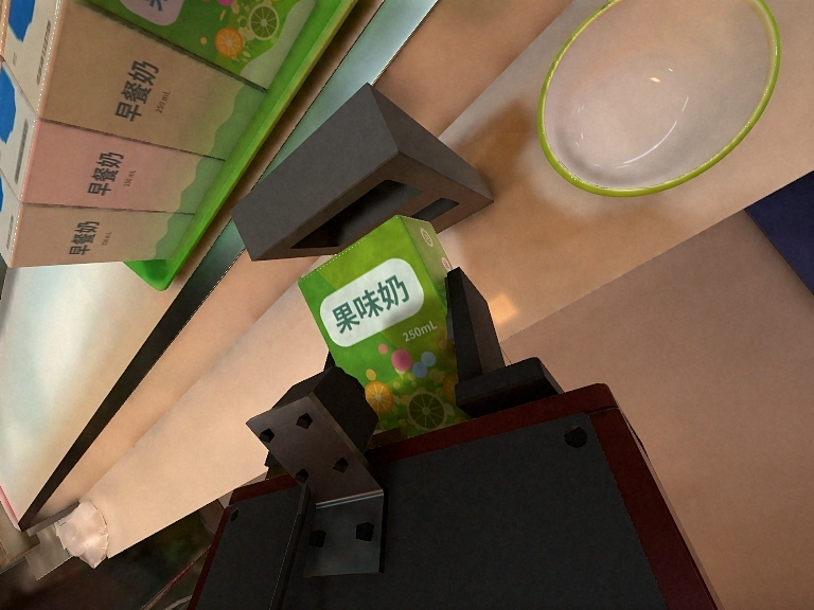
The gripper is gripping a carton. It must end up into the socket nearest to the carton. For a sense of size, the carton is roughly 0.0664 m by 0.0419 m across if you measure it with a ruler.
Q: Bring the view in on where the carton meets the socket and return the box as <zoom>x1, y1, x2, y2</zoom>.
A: <zoom>170, 110, 610, 550</zoom>
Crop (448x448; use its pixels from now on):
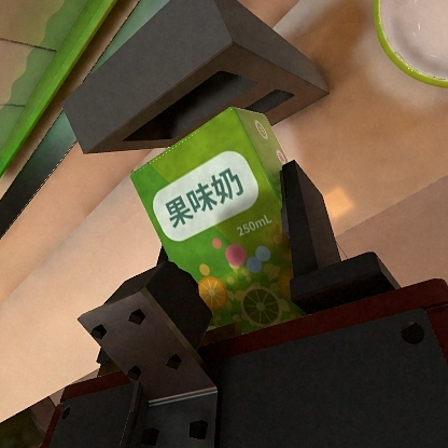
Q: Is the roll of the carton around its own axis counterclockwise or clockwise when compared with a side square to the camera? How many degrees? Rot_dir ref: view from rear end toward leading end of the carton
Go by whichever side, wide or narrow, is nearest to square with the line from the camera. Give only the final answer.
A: counterclockwise, 28°
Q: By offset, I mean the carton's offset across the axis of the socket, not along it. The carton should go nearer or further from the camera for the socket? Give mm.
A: Further, 5 mm.
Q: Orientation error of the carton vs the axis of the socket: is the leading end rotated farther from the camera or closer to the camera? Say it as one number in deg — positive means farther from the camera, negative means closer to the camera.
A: 2
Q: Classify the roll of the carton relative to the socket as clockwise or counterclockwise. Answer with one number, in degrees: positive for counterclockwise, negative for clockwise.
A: -3
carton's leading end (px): x=198, y=142
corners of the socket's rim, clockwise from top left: x=120, y=141, x=221, y=69, x=259, y=82, x=171, y=139
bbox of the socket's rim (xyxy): [120, 69, 259, 141]
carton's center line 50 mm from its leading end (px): x=241, y=231
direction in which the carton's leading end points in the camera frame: [-0.44, -0.90, 0.03]
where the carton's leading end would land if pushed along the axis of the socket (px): x=184, y=111
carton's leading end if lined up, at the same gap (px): x=204, y=141
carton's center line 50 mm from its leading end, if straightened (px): x=238, y=231
